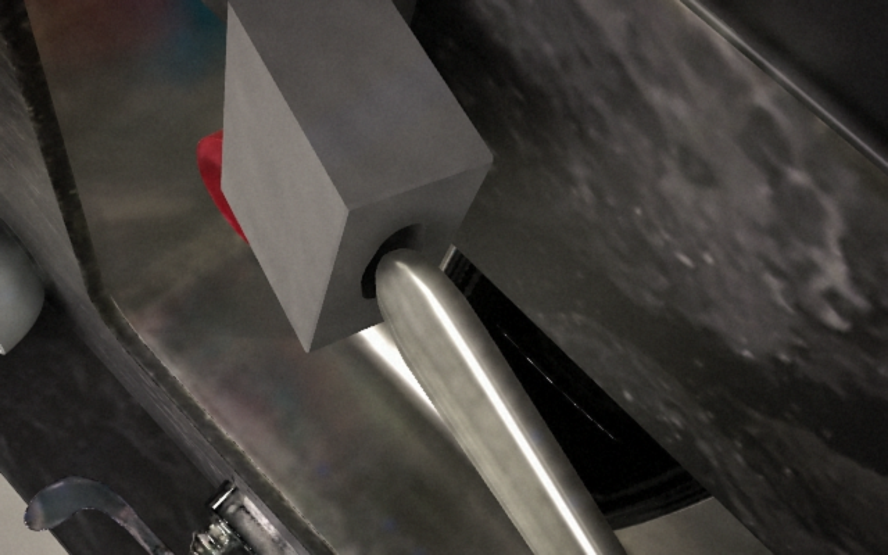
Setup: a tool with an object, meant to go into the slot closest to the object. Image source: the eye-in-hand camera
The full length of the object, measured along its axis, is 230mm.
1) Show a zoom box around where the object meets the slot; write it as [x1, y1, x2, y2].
[160, 105, 610, 555]
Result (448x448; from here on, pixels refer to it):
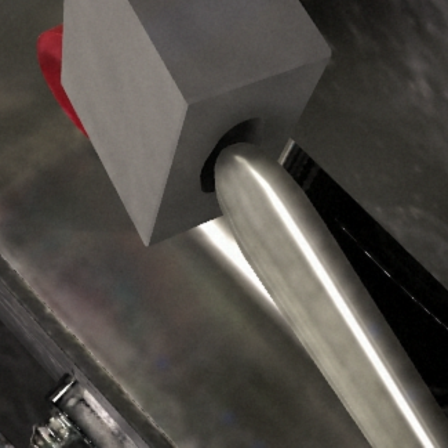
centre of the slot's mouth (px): (231, 157)
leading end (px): (223, 151)
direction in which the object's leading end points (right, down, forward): [-0.54, -0.80, 0.27]
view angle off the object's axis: 71.1°
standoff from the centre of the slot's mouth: 1.7 mm
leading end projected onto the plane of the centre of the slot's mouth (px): (217, 141)
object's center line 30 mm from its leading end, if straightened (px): (329, 334)
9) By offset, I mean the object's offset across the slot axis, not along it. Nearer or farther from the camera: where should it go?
farther
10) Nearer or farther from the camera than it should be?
nearer
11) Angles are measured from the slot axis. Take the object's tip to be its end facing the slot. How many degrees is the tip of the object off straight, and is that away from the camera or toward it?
2.1°, toward the camera
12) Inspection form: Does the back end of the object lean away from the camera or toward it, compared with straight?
The back end leans 2.1° away from the camera.
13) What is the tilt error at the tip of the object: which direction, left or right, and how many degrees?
Left, 3.2°
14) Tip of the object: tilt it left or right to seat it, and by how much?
Right by 3.2°
